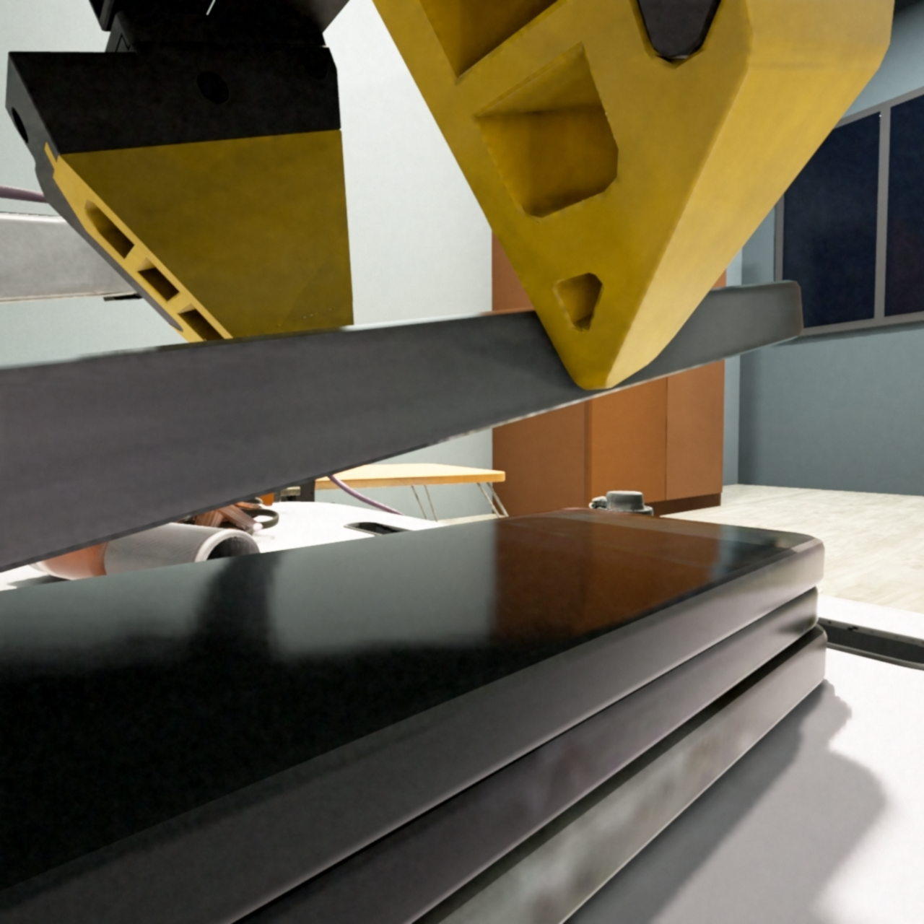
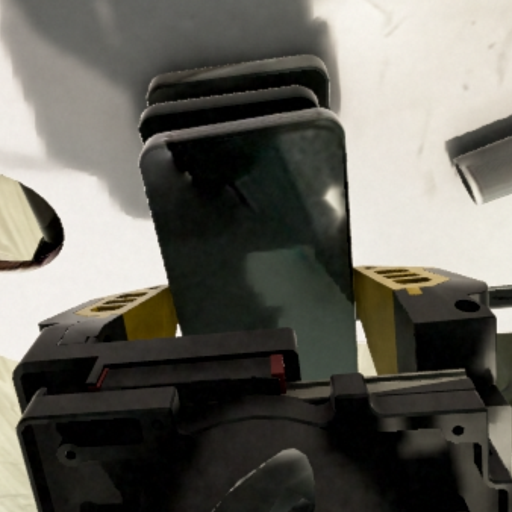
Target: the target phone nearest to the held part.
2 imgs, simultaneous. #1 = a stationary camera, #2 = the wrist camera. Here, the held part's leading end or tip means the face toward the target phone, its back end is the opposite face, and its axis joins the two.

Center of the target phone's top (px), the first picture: (469, 562)
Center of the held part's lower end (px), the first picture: (434, 412)
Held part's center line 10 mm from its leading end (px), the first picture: (423, 355)
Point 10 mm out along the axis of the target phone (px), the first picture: (469, 507)
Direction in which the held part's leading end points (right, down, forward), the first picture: [0.18, 0.97, 0.17]
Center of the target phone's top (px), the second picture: (252, 244)
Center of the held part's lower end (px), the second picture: (262, 283)
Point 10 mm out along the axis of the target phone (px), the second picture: (252, 260)
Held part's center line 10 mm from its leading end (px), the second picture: (263, 299)
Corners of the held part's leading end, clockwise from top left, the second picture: (138, 130), (338, 103), (355, 398), (207, 412)
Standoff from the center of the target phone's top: 27 mm
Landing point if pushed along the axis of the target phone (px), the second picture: (258, 236)
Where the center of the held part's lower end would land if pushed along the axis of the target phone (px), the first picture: (435, 563)
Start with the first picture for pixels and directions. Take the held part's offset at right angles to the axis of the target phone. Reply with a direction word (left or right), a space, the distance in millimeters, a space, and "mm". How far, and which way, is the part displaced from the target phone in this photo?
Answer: left 6 mm
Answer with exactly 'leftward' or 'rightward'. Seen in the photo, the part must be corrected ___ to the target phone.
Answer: rightward
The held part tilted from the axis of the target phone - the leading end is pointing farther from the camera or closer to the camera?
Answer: Farther
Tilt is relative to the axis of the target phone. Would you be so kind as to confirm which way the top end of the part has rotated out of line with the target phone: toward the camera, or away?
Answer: Toward
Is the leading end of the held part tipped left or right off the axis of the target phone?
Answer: Right
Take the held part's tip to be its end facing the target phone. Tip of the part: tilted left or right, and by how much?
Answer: Right by 10°
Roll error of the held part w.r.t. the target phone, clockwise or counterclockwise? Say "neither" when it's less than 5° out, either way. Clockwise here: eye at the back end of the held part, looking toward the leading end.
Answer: neither
